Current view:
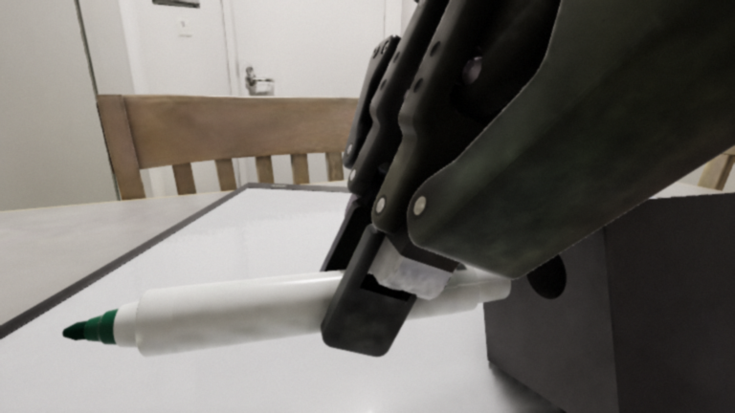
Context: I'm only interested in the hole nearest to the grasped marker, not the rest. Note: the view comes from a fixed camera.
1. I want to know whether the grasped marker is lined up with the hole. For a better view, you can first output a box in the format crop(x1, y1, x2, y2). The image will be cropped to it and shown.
crop(420, 170, 610, 360)
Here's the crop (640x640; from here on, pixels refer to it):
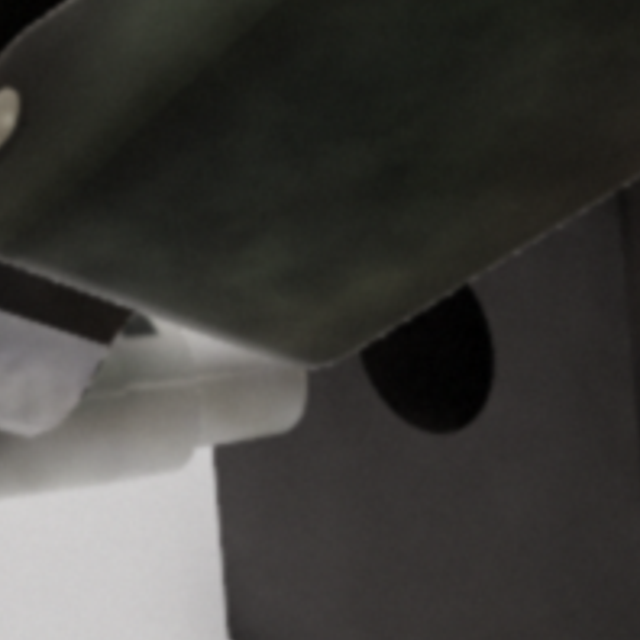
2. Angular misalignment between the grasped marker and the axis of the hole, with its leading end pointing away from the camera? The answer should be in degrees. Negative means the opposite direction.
-1
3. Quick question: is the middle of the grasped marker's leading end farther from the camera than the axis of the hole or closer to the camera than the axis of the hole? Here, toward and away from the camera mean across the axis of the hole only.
farther
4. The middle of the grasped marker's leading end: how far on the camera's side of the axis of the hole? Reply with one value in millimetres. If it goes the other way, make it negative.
-1
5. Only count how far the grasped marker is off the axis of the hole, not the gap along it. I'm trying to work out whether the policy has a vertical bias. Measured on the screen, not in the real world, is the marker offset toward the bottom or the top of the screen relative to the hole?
Bottom
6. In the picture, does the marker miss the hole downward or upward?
It misses downward in the picture.
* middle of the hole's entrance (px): (418, 338)
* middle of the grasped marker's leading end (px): (272, 369)
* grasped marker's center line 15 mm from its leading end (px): (146, 385)
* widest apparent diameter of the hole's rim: 194 px
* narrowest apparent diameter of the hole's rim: 131 px
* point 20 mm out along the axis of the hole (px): (260, 359)
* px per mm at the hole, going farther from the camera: 6.4
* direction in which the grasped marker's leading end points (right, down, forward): [0.97, -0.05, 0.24]
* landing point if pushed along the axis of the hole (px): (412, 351)
